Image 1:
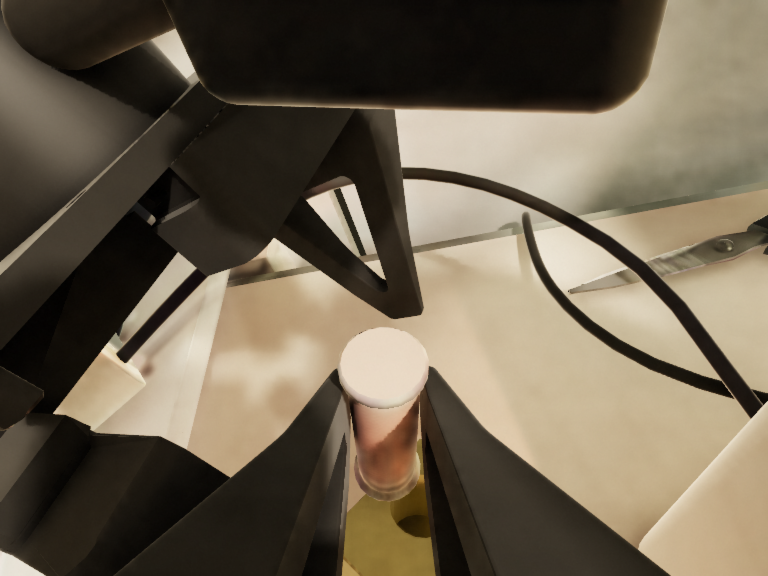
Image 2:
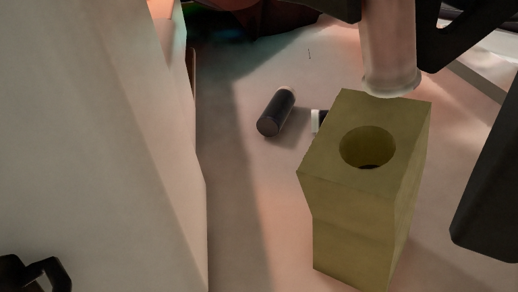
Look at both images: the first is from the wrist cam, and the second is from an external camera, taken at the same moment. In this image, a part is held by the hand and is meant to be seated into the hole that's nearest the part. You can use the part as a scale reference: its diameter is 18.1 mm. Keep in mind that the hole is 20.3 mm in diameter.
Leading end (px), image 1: [387, 468]
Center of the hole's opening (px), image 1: [422, 504]
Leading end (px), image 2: [390, 82]
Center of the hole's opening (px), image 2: [366, 146]
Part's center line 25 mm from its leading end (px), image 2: [385, 8]
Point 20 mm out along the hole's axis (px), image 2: [363, 109]
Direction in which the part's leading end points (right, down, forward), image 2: [0.29, 0.72, 0.63]
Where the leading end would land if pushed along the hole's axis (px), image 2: [391, 131]
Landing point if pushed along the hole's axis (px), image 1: [387, 513]
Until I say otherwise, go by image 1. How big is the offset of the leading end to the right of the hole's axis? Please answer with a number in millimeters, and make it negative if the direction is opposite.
-11
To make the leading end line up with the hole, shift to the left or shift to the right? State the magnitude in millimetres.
Right, 11 mm
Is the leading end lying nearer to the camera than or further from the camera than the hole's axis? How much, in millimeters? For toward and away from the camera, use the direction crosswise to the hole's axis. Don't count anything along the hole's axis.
Nearer, 4 mm
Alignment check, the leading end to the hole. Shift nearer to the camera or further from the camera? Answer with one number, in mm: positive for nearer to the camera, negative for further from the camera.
-4
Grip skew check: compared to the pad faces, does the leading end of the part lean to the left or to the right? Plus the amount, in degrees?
0°
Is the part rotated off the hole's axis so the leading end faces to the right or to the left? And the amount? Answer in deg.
0°
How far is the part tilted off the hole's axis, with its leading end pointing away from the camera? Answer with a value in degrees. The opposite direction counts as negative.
+9
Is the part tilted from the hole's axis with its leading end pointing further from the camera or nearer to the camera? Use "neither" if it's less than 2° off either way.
Further
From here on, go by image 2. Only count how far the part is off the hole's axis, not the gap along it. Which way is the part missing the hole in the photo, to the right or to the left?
It's missing it to the right.
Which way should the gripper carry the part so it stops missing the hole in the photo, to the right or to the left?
It should carry it to the left.
